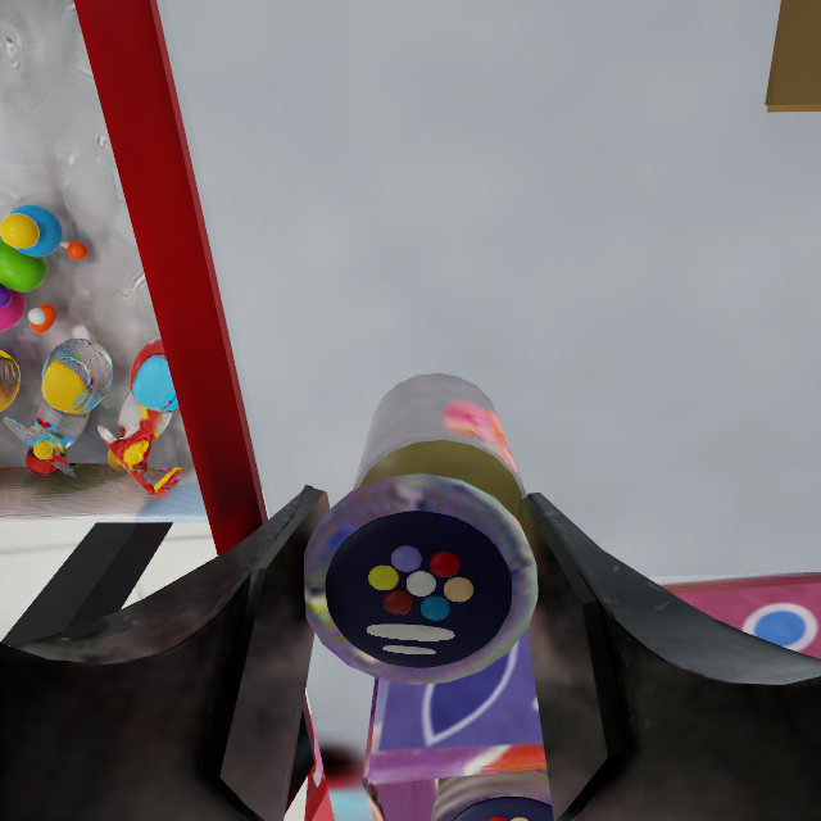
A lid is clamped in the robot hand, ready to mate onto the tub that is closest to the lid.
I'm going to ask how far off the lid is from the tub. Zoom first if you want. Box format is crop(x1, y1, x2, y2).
crop(220, 390, 580, 750)
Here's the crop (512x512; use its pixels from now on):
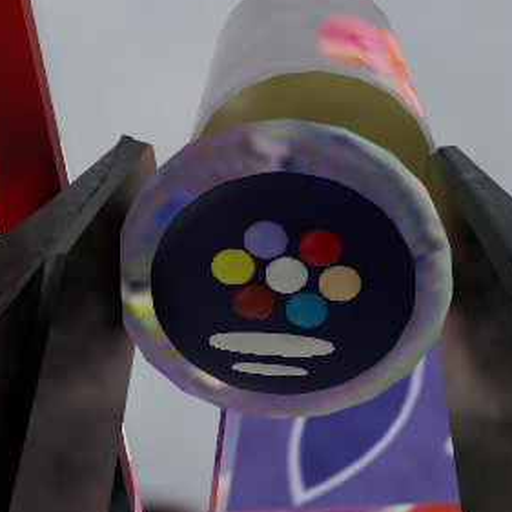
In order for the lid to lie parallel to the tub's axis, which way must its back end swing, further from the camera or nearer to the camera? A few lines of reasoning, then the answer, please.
If it were straight, the lid would be seen about 40° from end-on
It's seen about 36° from end-on
Its back end leans 40 - 36 = 4° nearer to the camera, so its leading end points further from the camera
Answer: Further
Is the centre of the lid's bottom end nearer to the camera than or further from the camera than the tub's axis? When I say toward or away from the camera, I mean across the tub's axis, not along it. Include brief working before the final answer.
Leading end at (283, 265), tub at (311, 178)
Gap along the axis ≈ 25.0 mm
Pushed straight on, it lands at (283, 168)
Its miss has a component of 10.1 px nearer to the camera
Scale that way ≈ 4.86 px/mm
Offset = 10.1 / 4.86 = 2.1 mm
Answer: Nearer
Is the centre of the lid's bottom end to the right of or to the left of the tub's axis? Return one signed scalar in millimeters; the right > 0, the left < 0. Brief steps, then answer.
Leading end at (283, 265), tub at (311, 178)
Gap along the axis ≈ 25.0 mm
Pushed straight on, it lands at (283, 168)
Its miss has a component of 27.2 px to the left
Scale that way ≈ 5.82 px/mm
Offset = 27.2 / 5.82 = 4.7 mm
Answer: -4.7
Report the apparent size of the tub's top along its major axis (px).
163 px
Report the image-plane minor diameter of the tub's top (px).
135 px
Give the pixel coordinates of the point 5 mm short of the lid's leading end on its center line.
(282, 287)
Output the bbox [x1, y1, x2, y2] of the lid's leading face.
[120, 119, 447, 394]
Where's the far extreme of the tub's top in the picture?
(311, 244)
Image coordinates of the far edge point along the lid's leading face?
(286, 395)
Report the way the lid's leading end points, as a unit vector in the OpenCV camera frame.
[0.02, -0.36, 0.93]
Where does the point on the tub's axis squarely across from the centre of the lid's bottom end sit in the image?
(315, 276)
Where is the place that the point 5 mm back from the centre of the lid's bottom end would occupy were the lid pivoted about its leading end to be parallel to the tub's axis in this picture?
(282, 289)
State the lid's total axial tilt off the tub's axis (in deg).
4 degrees
